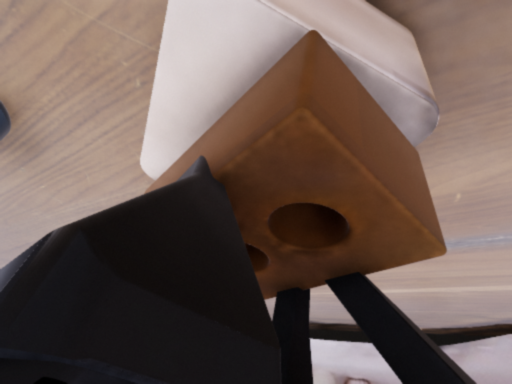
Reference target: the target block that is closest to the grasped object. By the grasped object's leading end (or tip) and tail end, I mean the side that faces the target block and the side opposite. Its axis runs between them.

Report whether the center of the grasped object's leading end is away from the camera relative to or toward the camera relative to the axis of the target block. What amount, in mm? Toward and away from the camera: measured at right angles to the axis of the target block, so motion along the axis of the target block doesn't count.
4.6 mm away
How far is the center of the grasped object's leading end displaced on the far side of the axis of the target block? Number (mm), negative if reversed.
4.6
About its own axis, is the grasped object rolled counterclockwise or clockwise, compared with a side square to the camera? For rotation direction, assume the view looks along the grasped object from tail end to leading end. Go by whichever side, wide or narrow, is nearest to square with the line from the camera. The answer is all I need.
clockwise
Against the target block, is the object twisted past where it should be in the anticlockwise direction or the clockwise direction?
clockwise
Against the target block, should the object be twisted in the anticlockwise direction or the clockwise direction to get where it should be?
anticlockwise
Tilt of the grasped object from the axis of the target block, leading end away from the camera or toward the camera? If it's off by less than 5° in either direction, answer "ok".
ok
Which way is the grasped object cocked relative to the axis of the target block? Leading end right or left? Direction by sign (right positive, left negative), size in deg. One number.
1
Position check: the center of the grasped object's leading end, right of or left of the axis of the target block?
right
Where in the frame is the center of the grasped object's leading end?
(258, 175)
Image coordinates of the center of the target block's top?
(260, 152)
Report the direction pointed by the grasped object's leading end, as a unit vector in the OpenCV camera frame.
[0.18, -0.74, 0.65]
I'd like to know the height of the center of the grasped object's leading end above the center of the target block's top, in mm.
8.2
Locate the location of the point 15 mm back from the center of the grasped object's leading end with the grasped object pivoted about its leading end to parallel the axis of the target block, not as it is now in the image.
(251, 205)
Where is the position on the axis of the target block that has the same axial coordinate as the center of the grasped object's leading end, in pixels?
(257, 167)
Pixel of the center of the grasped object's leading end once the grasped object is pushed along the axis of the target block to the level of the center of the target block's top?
(261, 160)
